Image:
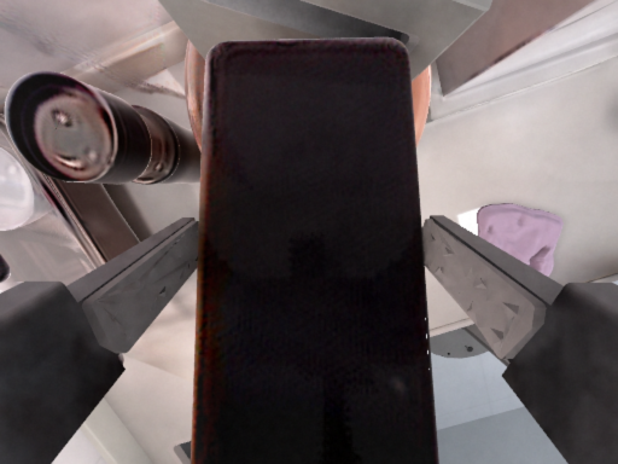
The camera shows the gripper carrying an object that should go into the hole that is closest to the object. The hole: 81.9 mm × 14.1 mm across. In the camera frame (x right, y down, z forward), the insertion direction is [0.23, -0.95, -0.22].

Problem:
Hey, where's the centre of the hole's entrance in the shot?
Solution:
[302, 17]

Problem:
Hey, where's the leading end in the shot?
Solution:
[306, 47]

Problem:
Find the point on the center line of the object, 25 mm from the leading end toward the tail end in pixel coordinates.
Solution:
[307, 106]

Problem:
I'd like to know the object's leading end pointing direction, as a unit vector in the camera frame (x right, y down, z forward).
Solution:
[-0.02, -0.99, 0.10]

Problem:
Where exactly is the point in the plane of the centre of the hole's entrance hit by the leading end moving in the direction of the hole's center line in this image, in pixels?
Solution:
[311, 20]

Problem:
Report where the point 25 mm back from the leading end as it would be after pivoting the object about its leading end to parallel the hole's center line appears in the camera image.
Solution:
[292, 115]

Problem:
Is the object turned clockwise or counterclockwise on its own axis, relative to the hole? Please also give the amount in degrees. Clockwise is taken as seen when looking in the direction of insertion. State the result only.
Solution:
4 degrees counterclockwise

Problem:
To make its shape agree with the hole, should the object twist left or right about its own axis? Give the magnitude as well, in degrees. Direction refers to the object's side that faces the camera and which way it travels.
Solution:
4 degrees right

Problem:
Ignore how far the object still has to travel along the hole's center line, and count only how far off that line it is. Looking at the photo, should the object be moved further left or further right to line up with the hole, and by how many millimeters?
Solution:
Further left, 3.4 mm

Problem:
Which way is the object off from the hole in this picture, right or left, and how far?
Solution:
Right, 3.4 mm

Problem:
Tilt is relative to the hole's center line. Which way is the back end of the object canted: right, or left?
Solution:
It's canted right.

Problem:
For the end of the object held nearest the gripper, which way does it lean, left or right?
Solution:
right

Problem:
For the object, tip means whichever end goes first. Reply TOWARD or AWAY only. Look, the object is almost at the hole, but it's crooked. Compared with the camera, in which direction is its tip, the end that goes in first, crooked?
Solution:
AWAY

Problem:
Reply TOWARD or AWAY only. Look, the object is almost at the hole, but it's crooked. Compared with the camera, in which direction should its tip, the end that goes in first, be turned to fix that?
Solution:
TOWARD

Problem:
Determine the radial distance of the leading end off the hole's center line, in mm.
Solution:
3.4
